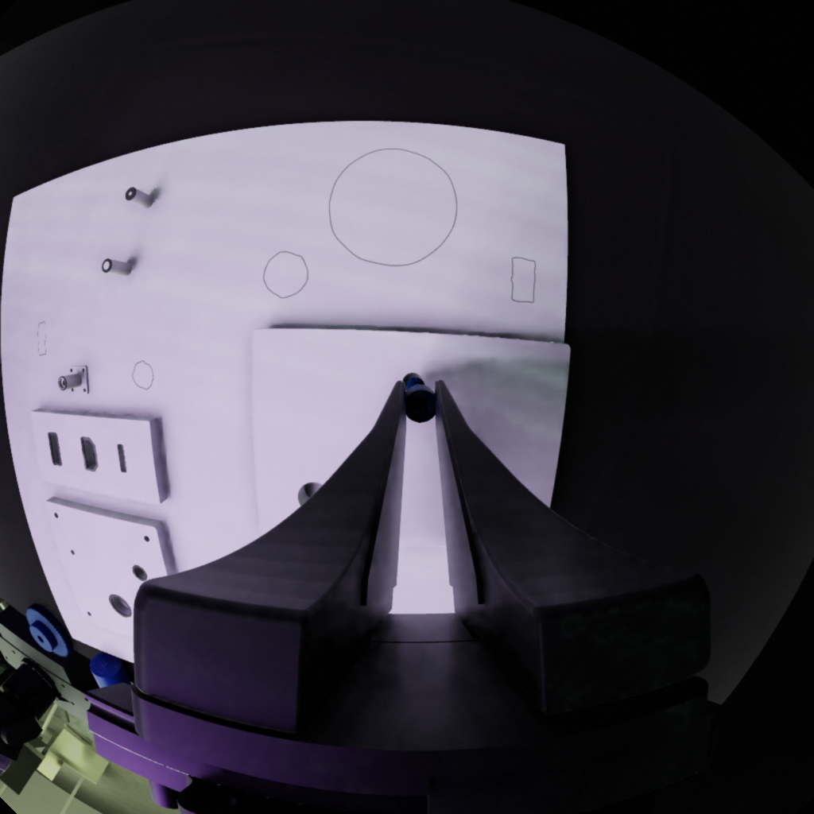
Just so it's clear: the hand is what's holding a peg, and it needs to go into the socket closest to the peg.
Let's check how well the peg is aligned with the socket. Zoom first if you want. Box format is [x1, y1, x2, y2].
[370, 340, 470, 440]
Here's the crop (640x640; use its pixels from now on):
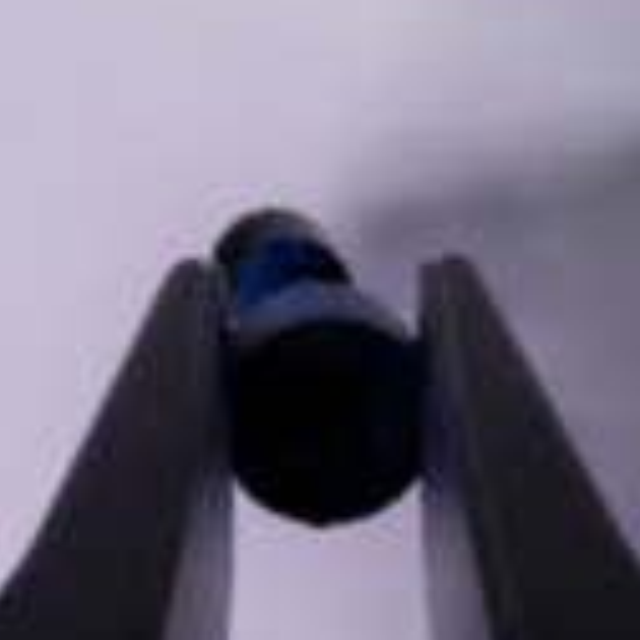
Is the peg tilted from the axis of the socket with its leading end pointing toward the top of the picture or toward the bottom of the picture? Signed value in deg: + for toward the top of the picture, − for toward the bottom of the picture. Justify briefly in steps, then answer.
Leading end at (291, 292)
20 mm back along its center line: (317, 382)
If it were straight, that would be at (307, 337)
The difference has a component of 45.7 px toward the bottom of the picture
At about 16.95 px/mm, that's 45.7 / 16.95 = 2.7 mm
Its back end leans asin(2.7 / 20) = 8° that way, so its leading end points toward the top of the picture
Answer: 8
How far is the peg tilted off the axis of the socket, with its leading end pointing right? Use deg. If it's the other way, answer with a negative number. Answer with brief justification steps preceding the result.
Leading end at (291, 292)
20 mm back along its center line: (317, 382)
If it were straight, that would be at (307, 337)
The difference has a component of 9.7 px right
At about 17.14 px/mm, that's 9.7 / 17.14 = 0.6 mm
Its back end leans asin(0.6 / 20) = 2° that way, so its leading end points left
Answer: -2
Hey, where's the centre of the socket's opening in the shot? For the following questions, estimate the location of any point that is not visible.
(275, 271)
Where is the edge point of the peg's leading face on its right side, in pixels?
(352, 292)
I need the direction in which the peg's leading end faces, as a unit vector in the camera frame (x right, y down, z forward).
[-0.05, -0.31, 0.95]
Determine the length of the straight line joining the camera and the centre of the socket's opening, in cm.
17.4 cm
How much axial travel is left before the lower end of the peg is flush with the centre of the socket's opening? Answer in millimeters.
Can't tell exactly from nearly end-on: roughly 0 to 13 mm. A look from the side would settle it.
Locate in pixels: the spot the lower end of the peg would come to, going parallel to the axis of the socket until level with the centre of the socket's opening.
(285, 273)
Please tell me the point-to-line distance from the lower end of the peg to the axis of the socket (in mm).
0.7
